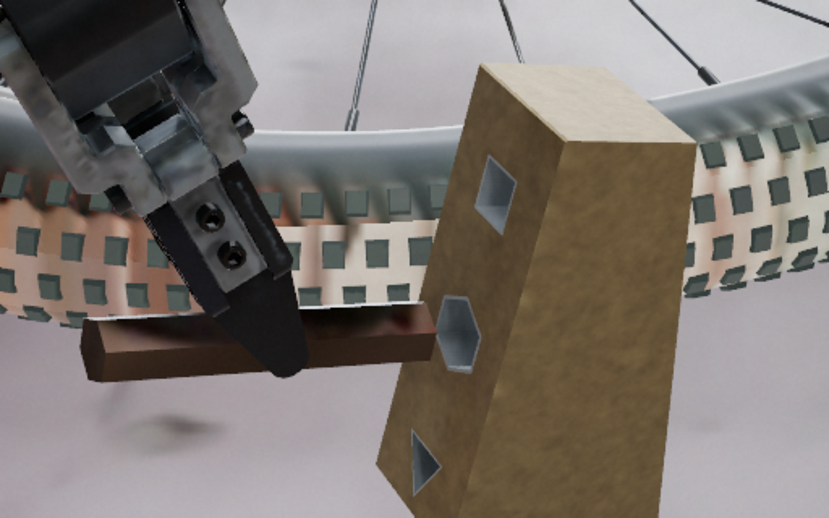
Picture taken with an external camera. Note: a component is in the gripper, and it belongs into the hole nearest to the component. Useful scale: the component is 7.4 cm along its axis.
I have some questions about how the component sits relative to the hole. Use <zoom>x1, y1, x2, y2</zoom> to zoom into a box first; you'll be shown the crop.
<zoom>290, 190, 520, 420</zoom>
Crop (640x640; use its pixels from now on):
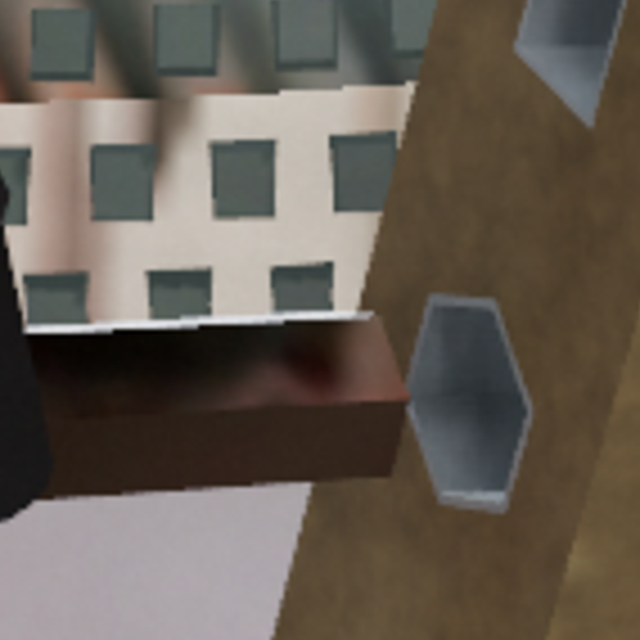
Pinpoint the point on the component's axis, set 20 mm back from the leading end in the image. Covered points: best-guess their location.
(132, 411)
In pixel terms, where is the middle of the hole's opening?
(466, 402)
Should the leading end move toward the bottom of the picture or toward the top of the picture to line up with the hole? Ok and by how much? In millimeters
Down, 1.1 mm
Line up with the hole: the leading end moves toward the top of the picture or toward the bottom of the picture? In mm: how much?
Down, 1.1 mm
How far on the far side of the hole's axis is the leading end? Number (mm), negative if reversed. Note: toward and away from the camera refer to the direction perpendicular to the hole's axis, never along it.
2.5
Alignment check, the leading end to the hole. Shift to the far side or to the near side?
Near side
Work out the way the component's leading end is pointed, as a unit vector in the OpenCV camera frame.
[0.87, -0.05, 0.48]
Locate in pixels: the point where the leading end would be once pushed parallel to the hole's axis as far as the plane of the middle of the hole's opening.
(450, 389)
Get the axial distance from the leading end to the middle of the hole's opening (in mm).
8.0 mm
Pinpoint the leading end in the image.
(361, 393)
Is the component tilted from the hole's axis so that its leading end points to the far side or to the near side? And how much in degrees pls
0°
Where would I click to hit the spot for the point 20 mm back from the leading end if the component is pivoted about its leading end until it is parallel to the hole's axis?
(132, 401)
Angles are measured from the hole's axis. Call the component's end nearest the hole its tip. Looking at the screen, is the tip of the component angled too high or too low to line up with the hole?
Too high
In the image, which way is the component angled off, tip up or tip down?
Tip up
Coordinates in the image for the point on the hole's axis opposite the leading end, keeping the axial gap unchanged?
(377, 406)
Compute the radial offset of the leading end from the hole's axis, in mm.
2.7 mm
